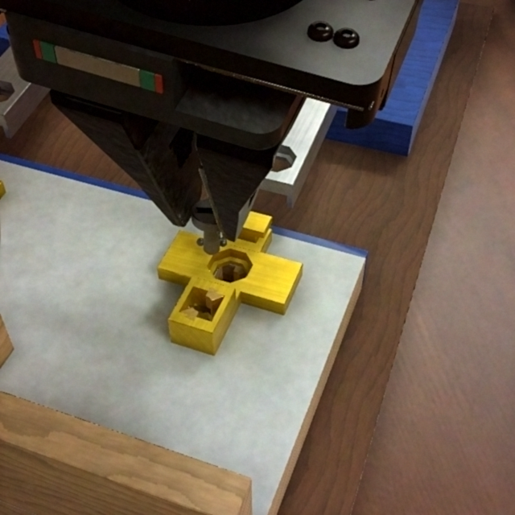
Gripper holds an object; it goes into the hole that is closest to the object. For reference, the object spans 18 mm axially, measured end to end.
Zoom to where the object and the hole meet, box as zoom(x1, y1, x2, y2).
zoom(140, 170, 300, 330)
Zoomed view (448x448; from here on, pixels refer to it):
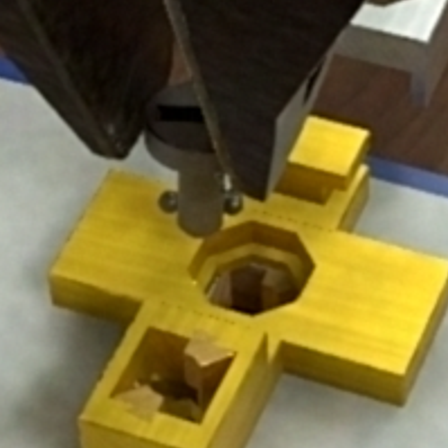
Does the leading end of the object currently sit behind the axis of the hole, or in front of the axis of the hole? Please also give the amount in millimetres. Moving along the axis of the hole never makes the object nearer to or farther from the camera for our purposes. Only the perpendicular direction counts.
3.8 mm behind
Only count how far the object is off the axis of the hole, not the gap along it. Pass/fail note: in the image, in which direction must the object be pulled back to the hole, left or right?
Right
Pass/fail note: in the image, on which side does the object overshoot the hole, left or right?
Left
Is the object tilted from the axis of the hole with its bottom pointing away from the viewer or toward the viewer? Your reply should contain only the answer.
toward
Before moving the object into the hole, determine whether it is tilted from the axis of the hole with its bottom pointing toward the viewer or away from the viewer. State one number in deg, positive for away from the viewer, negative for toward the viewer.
-7
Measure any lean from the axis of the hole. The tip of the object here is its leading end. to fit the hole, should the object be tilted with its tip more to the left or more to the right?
right
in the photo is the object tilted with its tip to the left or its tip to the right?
left
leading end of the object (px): (199, 229)
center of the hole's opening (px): (251, 267)
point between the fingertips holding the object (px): (205, 130)
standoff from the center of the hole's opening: 3.5 mm
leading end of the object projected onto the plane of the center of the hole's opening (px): (201, 248)
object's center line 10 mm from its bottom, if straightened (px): (196, 175)
